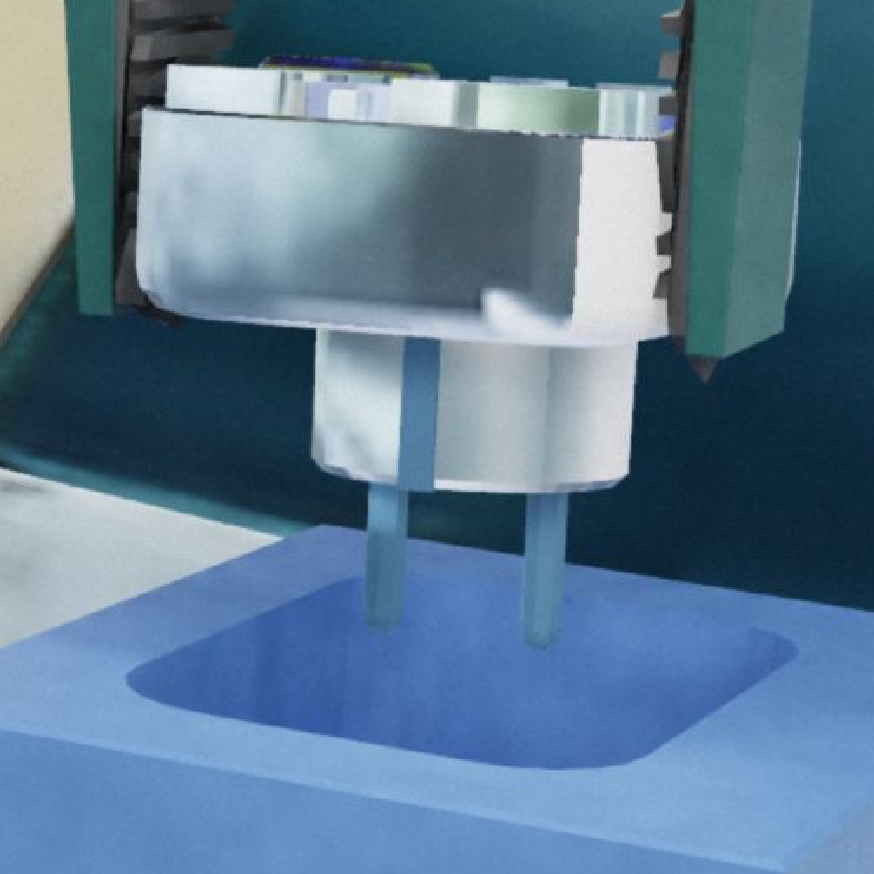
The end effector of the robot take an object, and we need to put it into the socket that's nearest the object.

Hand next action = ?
Swing the object's back end 4° towards the camera, pivoting on its leading end. Shift the object 2.3 mm right and 6.2 mm towards the camera. Then push it straight in.
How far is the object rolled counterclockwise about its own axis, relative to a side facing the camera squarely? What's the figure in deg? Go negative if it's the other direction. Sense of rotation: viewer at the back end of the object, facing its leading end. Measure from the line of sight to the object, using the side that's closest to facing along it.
-19
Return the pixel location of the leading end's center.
(459, 640)
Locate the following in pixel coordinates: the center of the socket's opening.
(478, 662)
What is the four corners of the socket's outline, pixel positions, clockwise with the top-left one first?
(78, 691), (378, 563), (827, 636), (603, 785)
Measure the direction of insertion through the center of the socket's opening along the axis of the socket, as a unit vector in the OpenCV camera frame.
[-0.09, 0.99, 0.13]
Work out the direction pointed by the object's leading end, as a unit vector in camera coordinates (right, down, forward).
[-0.06, 1.00, 0.06]
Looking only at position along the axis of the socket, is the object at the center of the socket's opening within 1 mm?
yes
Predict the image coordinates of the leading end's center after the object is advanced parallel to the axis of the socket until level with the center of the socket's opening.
(459, 647)
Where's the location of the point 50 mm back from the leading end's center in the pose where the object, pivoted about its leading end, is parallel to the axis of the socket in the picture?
(497, 205)
